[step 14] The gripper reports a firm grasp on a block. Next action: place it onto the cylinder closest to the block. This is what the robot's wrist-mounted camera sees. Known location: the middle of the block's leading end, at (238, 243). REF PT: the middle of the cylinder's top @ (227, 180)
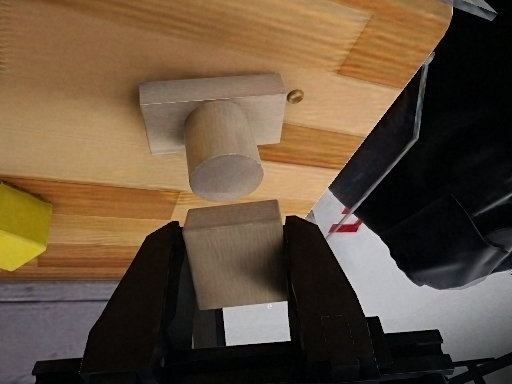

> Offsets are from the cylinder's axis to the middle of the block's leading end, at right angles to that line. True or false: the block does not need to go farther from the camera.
False
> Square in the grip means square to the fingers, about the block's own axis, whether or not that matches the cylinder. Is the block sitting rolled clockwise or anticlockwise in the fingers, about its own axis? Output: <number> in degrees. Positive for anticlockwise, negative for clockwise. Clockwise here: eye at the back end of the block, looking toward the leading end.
+1.6
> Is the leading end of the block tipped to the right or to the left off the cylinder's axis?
right
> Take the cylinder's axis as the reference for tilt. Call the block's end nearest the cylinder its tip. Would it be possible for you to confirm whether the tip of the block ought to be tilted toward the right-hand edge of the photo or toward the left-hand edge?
It ought to be tilted toward the left-hand edge.
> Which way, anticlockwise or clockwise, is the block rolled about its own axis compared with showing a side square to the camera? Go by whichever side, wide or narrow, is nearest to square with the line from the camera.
anticlockwise
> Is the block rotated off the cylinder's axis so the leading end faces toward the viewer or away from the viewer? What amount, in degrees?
29.3° away
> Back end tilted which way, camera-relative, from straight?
Toward the camera.
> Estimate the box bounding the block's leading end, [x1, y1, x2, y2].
[187, 197, 286, 284]
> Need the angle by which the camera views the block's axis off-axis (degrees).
31.2
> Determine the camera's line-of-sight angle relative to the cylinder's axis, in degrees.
50.7
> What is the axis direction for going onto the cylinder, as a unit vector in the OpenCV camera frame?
[-0.18, -0.78, 0.60]
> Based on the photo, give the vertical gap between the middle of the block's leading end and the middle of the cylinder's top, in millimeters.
30.3
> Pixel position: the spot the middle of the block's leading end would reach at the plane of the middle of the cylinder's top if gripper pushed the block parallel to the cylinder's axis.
(226, 176)
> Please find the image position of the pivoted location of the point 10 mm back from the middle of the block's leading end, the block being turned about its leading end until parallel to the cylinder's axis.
(243, 269)
